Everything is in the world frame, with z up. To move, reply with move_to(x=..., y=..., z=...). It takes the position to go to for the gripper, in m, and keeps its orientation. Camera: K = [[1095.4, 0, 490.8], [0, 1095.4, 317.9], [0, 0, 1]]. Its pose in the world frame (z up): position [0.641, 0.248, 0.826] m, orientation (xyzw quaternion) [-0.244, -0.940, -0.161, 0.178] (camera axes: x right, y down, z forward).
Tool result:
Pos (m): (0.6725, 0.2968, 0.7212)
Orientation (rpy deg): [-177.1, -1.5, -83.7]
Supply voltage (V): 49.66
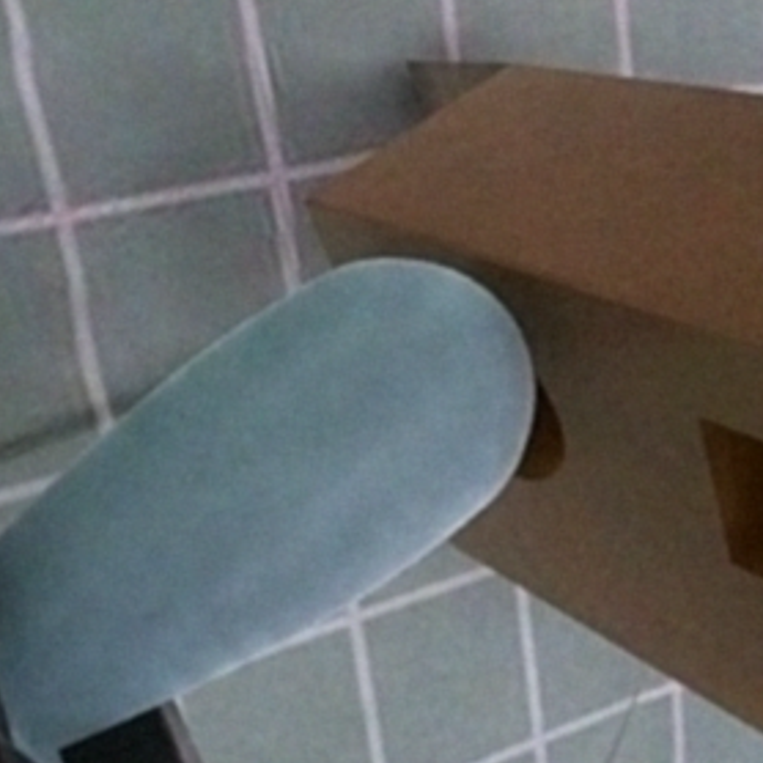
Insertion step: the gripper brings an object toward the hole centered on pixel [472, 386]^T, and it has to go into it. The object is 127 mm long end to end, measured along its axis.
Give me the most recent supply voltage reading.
49.66 V
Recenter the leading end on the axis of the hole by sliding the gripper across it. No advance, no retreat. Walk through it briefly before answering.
Now at (0.6725, 0.2968, 0.7212)
Move by (0.0041, 0.0132, -0.0162)
x: 0.6725 + 0.0041 = 0.6766
y: 0.2968 + 0.0132 = 0.3100
z: 0.7212 - 0.0162 = 0.7050
So: move_to(x=0.6766, y=0.3100, z=0.7050)
